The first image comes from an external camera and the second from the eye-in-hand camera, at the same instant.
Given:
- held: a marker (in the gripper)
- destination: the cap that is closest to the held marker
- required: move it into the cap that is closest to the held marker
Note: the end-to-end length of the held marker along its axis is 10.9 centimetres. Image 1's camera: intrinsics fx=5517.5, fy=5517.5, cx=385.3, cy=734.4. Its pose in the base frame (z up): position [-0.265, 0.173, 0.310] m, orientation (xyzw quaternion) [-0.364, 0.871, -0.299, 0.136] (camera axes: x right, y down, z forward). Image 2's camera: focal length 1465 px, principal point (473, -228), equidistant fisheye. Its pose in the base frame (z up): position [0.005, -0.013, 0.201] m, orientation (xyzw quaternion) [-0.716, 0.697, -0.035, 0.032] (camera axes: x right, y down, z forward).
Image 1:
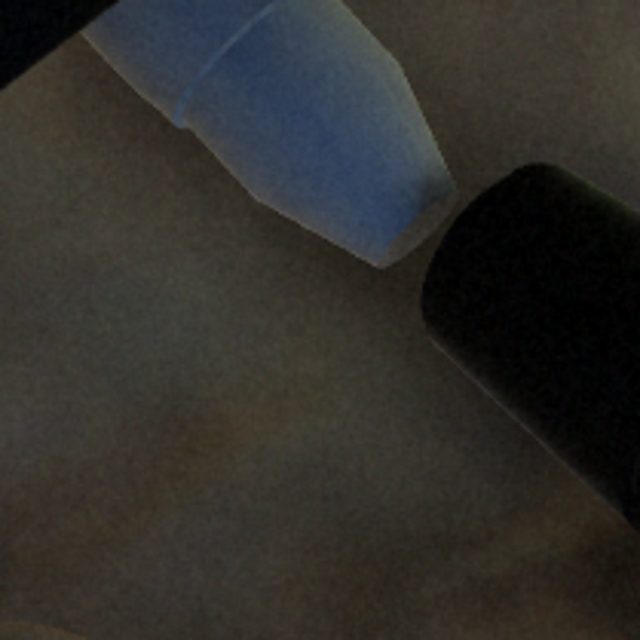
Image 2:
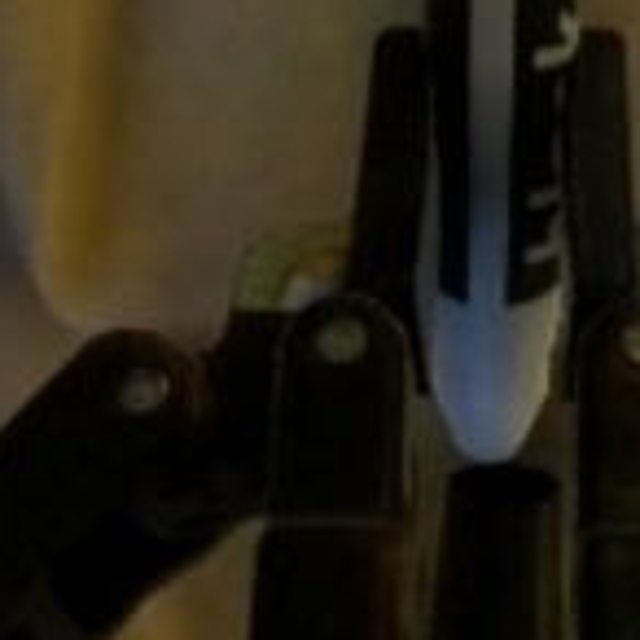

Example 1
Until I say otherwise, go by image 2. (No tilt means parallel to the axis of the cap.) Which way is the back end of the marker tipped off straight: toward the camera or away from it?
The back end is tipped toward the camera.
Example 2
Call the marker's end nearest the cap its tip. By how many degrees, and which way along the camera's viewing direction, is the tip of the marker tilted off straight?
22° away from the camera
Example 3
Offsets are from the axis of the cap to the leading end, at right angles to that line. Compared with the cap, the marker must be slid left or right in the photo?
Right
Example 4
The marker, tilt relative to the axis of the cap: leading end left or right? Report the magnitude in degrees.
1° right
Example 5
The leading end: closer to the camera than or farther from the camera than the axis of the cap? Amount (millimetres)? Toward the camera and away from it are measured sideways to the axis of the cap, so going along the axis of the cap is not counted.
0.2 mm farther
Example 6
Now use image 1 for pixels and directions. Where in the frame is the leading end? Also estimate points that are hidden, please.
(418, 230)
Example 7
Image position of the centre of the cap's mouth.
(497, 254)
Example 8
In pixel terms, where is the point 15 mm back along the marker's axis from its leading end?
(281, 82)
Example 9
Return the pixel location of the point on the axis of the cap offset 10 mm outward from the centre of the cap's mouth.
(403, 183)
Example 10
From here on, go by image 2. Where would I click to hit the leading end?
(488, 440)
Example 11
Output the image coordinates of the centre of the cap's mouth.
(504, 483)
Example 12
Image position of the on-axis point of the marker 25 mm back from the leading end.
(492, 289)
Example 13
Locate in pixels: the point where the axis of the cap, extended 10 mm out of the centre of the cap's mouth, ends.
(508, 413)
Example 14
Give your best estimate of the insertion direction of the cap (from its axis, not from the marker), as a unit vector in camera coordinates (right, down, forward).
[-0.05, 0.99, -0.10]
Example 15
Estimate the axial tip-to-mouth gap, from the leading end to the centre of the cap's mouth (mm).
6.0
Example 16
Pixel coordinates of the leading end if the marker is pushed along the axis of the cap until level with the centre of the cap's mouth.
(486, 482)
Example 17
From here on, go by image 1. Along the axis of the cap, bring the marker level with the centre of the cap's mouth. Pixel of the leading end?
(474, 273)
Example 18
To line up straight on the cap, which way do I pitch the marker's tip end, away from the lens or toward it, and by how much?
Toward the lens, 20°
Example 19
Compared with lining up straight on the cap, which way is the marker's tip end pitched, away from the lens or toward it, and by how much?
Away from the lens, 20°
